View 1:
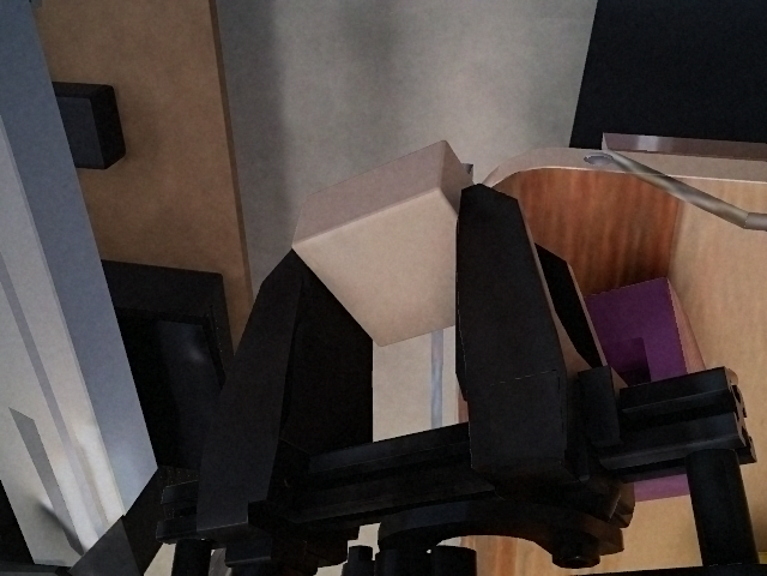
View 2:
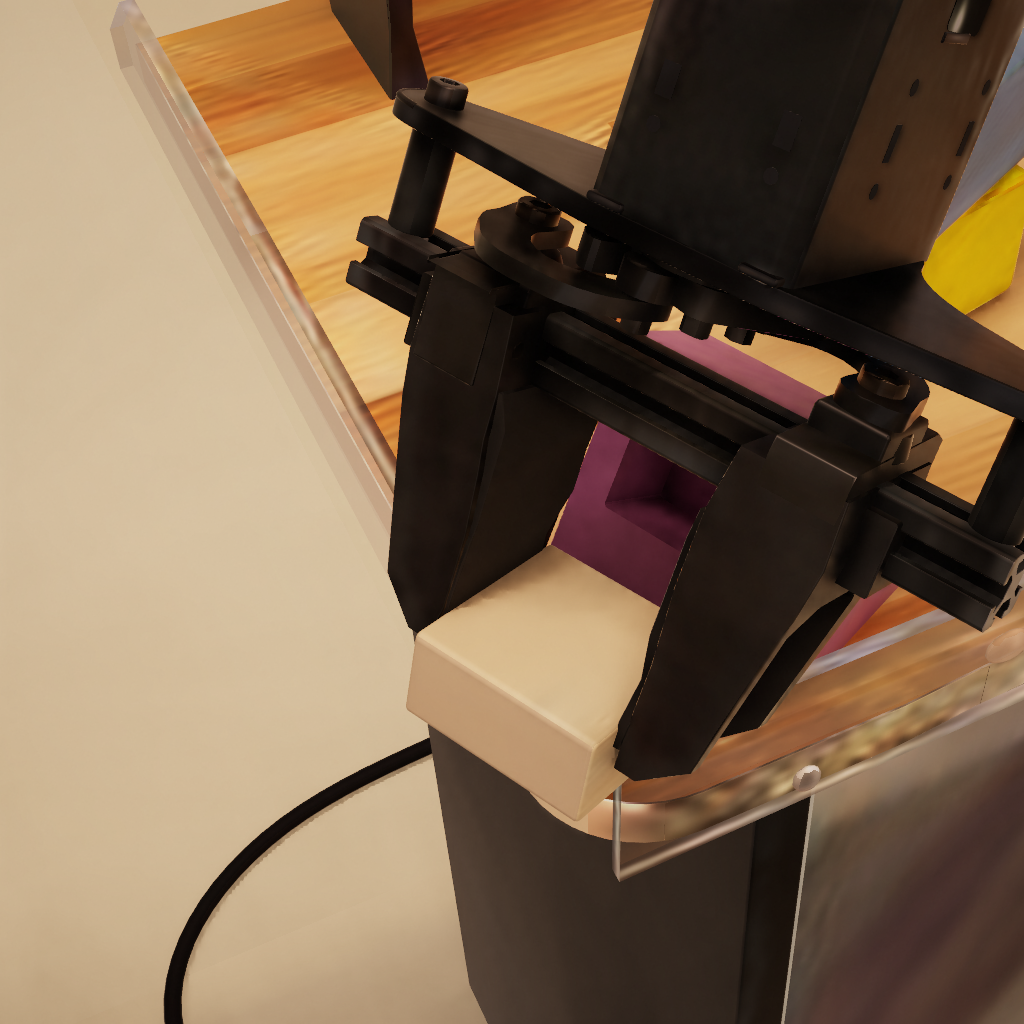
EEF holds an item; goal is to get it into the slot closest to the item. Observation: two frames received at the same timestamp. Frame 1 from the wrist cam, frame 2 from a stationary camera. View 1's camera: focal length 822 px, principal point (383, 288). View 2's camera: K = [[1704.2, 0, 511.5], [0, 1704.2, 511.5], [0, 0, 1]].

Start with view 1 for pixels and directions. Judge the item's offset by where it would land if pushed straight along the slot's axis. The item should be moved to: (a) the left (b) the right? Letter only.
b

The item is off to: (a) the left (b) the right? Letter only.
a

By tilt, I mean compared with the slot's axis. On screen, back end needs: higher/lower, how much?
Lower, 17°

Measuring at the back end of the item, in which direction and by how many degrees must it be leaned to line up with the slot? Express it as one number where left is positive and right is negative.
-4°

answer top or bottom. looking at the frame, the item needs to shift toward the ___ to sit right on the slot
bottom

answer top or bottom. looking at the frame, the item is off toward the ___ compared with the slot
top

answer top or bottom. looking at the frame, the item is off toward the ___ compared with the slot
top
